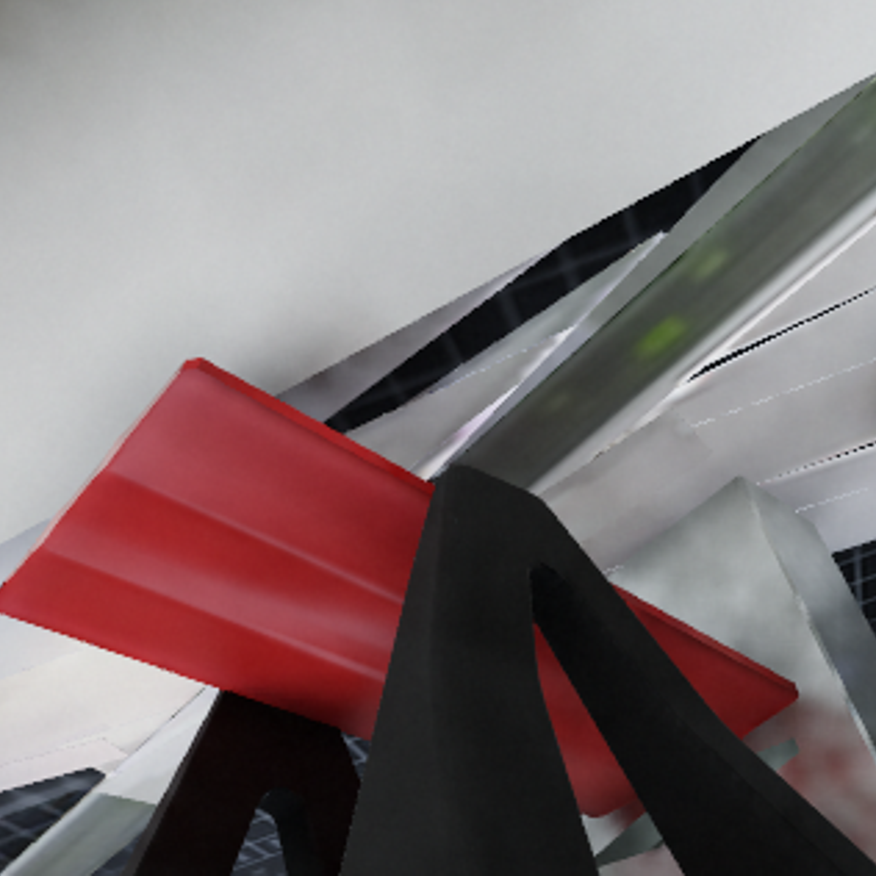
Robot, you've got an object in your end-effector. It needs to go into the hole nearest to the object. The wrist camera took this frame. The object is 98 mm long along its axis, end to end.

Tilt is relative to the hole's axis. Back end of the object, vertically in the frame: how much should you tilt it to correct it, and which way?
5°, down

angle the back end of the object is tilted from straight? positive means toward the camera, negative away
-5°

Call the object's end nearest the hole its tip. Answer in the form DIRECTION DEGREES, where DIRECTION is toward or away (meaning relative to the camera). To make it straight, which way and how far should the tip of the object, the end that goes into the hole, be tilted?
away 5

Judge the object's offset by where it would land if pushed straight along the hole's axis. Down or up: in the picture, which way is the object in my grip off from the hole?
up

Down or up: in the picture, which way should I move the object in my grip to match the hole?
down

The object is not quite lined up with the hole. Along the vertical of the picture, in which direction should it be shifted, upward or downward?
Downward
